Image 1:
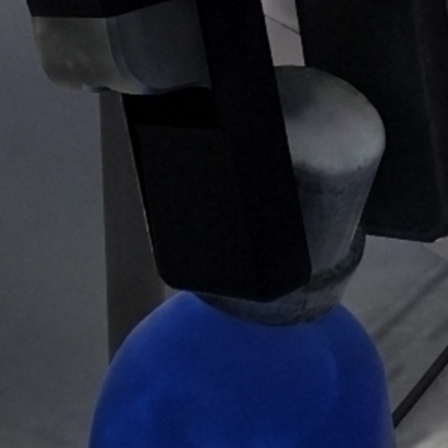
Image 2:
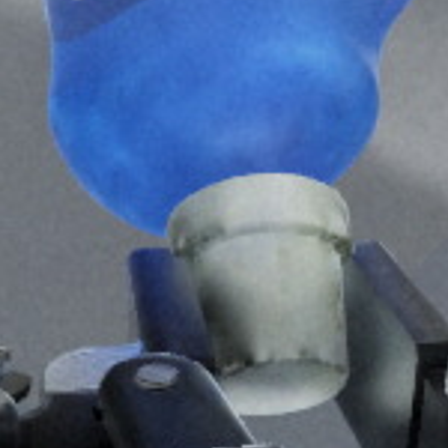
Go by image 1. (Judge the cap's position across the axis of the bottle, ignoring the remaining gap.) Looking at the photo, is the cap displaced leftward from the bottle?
No

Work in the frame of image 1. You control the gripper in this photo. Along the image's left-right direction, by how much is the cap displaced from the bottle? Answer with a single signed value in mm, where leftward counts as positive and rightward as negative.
-1.1 mm

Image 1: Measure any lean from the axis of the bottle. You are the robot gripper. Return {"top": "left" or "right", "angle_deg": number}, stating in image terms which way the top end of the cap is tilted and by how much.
{"top": "right", "angle_deg": 14}

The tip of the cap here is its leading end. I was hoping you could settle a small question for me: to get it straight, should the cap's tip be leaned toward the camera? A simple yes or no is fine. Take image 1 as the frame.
Yes

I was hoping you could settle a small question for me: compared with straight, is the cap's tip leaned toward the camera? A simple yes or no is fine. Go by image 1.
No

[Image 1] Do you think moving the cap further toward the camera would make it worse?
No

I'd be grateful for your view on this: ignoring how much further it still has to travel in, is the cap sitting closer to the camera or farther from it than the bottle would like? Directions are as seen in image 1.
farther
